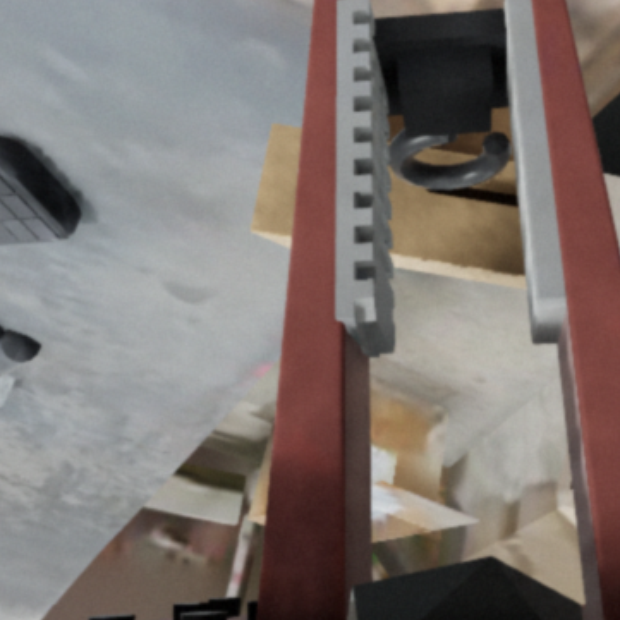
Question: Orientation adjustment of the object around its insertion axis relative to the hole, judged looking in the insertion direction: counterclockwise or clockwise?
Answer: clockwise

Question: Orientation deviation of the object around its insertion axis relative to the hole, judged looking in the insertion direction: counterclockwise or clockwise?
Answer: counterclockwise

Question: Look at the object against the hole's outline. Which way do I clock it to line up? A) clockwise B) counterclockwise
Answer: A

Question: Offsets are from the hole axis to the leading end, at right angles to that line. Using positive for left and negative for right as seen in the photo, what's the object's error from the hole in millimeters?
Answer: +5 mm

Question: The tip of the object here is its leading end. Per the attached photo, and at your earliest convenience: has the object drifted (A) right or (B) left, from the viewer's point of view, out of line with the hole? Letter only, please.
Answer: B

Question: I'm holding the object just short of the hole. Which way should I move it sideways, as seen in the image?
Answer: Right.

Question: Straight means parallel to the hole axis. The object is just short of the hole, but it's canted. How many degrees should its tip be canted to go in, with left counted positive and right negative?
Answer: +2°

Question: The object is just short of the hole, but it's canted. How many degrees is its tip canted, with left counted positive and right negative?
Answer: -2°

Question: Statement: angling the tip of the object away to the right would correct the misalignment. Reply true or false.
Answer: false

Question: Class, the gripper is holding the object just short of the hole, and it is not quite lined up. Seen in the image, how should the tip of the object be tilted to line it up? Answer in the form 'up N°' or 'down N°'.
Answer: up 18°
